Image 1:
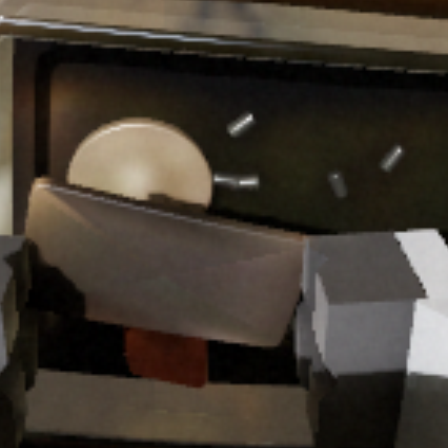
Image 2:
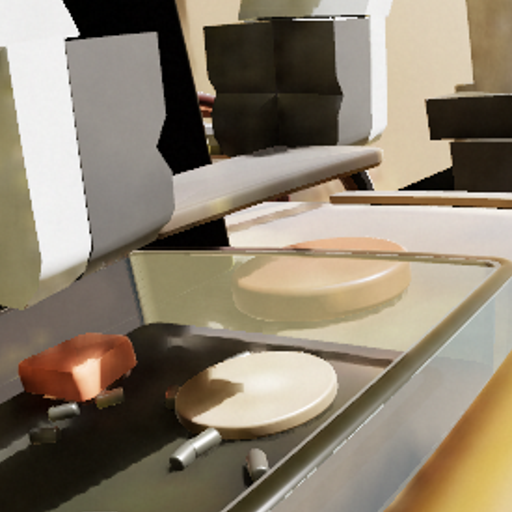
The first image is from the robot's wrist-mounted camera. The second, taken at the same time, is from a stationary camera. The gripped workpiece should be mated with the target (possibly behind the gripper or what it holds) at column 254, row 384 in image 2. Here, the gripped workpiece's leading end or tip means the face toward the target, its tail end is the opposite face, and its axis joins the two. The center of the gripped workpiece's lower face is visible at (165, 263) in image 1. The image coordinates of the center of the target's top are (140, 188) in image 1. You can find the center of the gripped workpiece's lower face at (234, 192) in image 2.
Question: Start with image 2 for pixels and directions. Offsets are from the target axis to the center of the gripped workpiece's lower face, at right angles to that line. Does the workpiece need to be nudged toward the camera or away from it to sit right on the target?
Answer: Away from it
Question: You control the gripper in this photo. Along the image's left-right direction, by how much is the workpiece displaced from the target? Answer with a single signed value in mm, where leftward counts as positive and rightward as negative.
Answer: -2.1 mm
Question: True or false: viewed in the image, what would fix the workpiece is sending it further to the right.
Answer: False
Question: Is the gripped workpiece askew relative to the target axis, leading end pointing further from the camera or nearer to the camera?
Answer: Further
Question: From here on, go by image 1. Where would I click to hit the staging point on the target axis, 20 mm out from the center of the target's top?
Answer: (133, 279)
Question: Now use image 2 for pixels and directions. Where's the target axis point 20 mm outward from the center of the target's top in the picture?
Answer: (221, 223)
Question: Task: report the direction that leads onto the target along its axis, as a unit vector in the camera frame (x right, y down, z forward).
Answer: [0.21, 0.88, 0.43]
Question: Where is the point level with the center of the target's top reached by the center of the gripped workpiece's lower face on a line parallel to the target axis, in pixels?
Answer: (275, 404)
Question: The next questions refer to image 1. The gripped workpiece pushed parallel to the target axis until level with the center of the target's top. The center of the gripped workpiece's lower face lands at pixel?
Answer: (168, 153)
